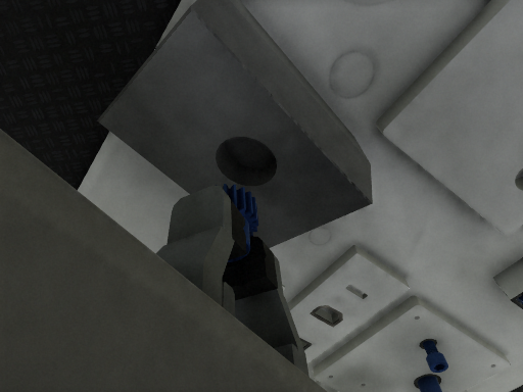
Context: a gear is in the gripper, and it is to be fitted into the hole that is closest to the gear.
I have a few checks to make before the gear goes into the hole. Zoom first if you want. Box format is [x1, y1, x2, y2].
[180, 100, 310, 230]
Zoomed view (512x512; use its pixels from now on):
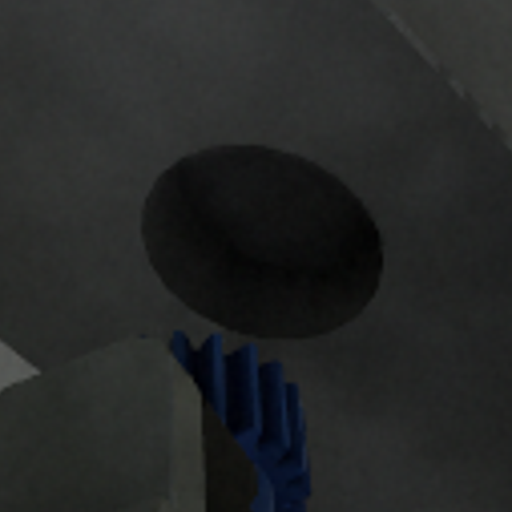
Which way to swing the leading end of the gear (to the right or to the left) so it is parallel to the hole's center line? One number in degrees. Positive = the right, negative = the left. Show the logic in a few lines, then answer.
Leading end at (185, 415)
10 mm back along its center line: (186, 498)
If it were straight, that would be at (156, 495)
The difference has a component of 29.3 px to the right
At about 11.28 px/mm, that's 29.3 / 11.28 = 2.6 mm
Its tail end leans asin(2.6 / 10) = 15° that way, so its leading end points to the left
Final answer: 15
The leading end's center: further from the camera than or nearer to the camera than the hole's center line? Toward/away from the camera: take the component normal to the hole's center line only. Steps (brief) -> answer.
Leading end at (185, 415), hole at (260, 248)
Gap along the axis ≈ 18.6 mm
Pushed straight in, it lands at (231, 288)
Its miss has a component of 47.4 px further from the camera
Scale that way ≈ 7.28 px/mm
Offset = 47.4 / 7.28 = 6.5 mm
Final answer: Further
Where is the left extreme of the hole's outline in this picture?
(143, 205)
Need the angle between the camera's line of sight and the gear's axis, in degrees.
47°
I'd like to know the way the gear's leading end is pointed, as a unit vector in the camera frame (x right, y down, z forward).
[-0.08, -0.72, 0.69]
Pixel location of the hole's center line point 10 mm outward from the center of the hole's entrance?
(237, 313)
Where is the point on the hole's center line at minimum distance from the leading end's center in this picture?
(215, 376)
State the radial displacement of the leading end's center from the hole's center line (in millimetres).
6.7 mm
